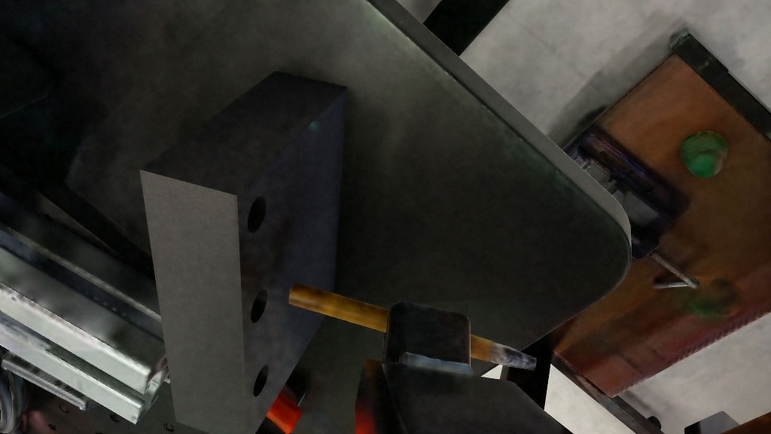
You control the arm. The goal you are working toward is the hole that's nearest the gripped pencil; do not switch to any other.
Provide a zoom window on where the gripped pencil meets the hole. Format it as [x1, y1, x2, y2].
[210, 220, 390, 400]
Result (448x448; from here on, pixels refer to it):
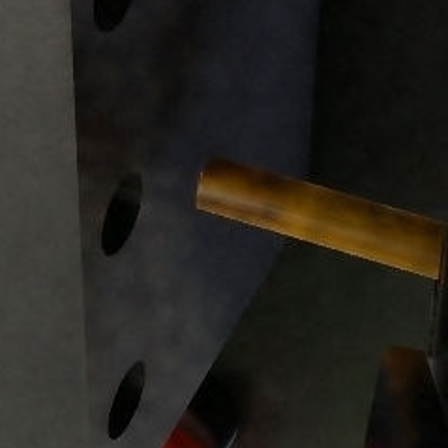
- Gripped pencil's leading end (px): x=197, y=179
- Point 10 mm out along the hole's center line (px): x=202, y=238
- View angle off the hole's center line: 70 deg
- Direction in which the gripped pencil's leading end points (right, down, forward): [-0.96, -0.27, 0.08]
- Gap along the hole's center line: 6.4 mm
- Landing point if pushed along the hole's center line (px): x=147, y=164
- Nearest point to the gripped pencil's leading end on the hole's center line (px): x=173, y=229
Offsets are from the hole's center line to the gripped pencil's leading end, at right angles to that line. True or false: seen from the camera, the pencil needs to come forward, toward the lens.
True
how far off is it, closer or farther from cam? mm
farther, 2.9 mm
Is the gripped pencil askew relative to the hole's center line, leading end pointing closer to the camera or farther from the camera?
Closer
